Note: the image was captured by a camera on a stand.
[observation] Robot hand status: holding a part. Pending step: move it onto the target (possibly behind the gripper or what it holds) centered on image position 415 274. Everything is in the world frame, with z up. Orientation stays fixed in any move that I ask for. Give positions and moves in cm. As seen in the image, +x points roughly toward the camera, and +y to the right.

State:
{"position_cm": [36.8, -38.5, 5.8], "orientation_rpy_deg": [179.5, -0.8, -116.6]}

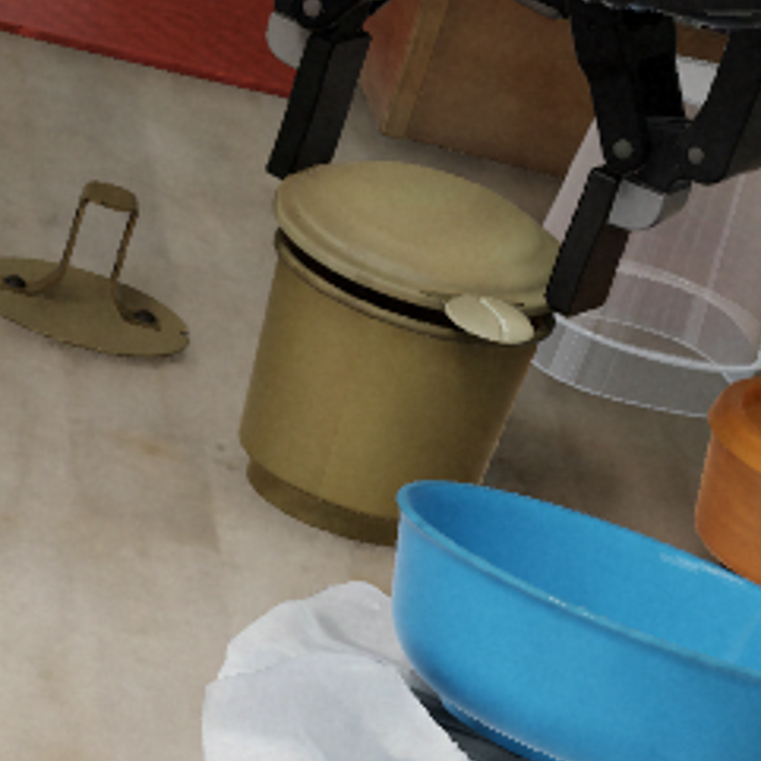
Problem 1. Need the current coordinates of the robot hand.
[36.8, -38.5, 5.8]
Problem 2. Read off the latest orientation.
[179.5, -0.8, -116.6]
